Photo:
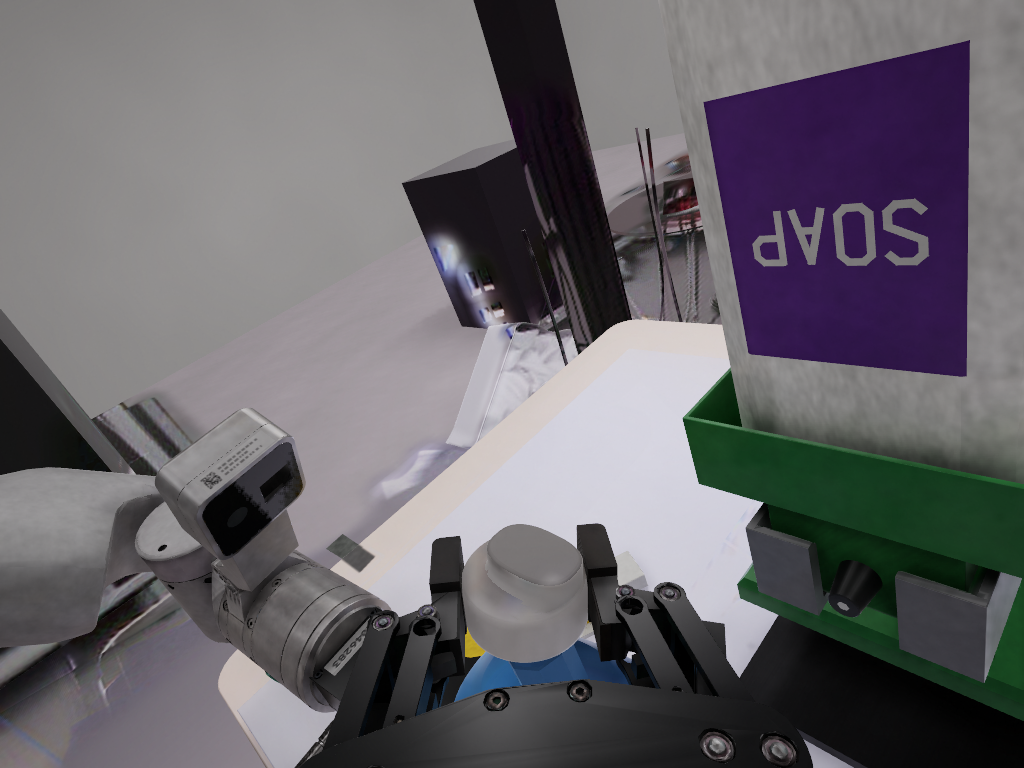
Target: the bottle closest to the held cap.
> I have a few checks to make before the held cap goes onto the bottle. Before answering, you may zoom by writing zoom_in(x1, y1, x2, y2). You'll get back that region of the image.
zoom_in(450, 510, 640, 700)
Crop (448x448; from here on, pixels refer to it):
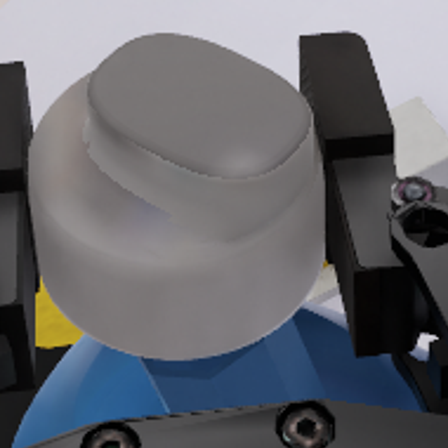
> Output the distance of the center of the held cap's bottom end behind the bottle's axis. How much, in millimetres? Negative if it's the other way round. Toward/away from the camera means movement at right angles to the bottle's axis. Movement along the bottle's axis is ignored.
6.1
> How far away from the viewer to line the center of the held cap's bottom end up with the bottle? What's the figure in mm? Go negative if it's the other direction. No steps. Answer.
-6.1
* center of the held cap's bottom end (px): (180, 236)
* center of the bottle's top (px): (200, 308)
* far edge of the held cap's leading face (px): (135, 137)
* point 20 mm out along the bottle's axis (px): (142, 189)
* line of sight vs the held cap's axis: 42°
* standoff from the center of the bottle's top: 5.1 mm
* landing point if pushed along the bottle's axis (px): (194, 264)
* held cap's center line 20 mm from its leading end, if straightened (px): (122, 114)
